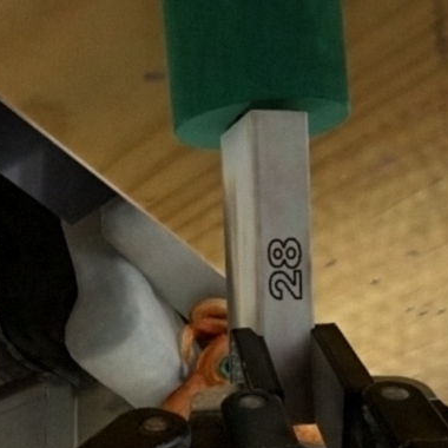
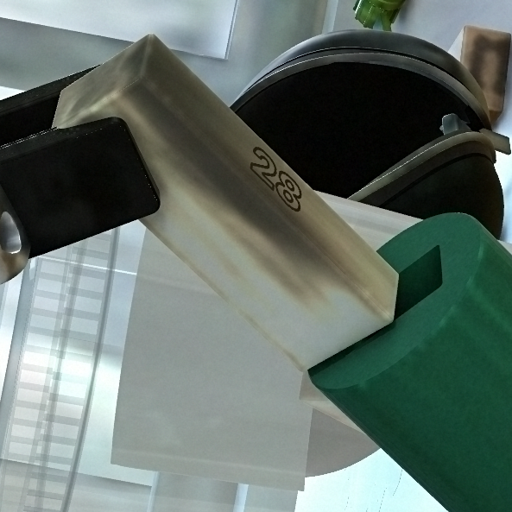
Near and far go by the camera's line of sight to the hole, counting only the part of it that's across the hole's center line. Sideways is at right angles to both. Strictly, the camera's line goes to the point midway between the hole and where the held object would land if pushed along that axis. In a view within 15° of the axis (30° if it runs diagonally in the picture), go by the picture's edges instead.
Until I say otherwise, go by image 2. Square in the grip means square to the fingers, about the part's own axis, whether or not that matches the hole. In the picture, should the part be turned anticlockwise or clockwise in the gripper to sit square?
anticlockwise
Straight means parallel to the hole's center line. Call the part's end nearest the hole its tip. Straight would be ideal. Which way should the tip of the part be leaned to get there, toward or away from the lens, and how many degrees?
Toward the lens, 3.0°
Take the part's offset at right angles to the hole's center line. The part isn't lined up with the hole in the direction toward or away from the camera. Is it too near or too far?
Too far
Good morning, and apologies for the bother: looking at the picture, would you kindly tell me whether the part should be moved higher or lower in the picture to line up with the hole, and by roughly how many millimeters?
Higher, by 9 mm
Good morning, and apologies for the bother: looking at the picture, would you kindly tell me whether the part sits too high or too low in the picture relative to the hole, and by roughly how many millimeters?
Too low, by 9 mm
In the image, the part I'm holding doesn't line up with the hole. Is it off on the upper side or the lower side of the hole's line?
lower
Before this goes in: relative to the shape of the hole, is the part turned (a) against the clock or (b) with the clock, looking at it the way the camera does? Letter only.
b
